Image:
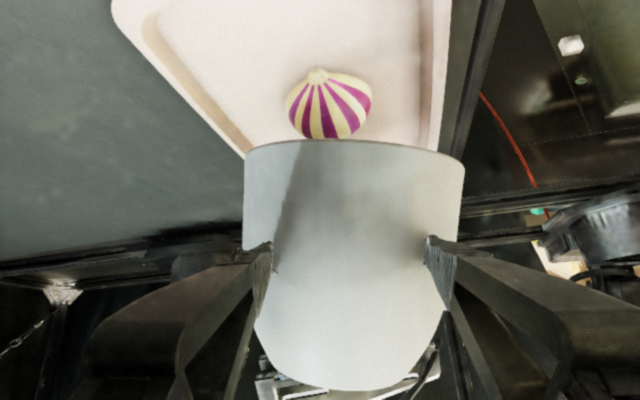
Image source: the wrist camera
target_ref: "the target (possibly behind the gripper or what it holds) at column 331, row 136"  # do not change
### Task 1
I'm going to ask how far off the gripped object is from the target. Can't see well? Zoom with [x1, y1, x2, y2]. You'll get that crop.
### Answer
[150, 0, 530, 380]
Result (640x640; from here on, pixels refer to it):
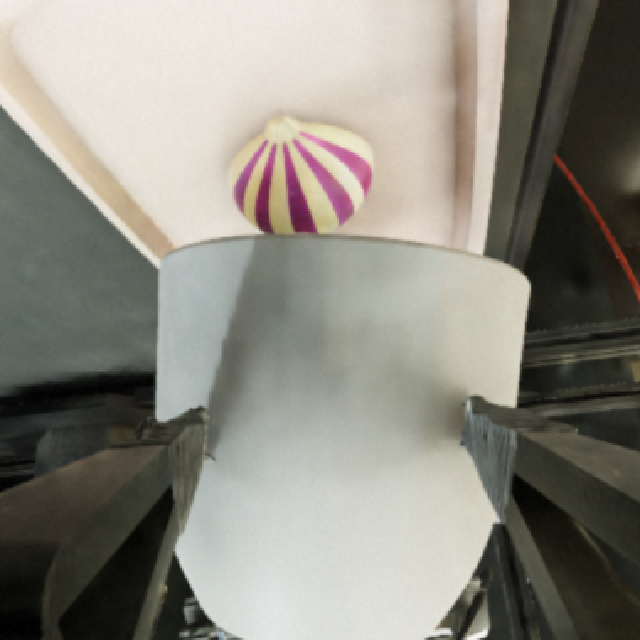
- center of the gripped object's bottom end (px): [339, 281]
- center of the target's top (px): [305, 230]
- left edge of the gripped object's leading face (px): [168, 271]
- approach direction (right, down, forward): [-0.06, -0.92, 0.39]
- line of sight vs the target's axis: 57 deg
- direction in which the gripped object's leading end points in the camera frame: [0.08, -0.99, 0.12]
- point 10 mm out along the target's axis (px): [307, 253]
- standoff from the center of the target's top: 23.1 mm
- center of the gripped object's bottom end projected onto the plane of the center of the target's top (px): [333, 226]
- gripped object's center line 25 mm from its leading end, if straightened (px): [346, 347]
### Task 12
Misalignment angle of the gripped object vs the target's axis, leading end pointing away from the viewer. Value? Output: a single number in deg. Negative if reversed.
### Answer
-16
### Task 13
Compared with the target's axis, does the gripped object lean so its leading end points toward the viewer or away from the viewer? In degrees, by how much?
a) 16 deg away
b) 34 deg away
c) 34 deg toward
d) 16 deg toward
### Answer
d
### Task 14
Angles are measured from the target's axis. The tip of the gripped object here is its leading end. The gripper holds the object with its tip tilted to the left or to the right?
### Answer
The tip is tilted to the right.
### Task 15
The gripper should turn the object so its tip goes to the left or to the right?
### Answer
So the tip goes to the left.
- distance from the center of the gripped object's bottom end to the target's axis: 10.5 mm
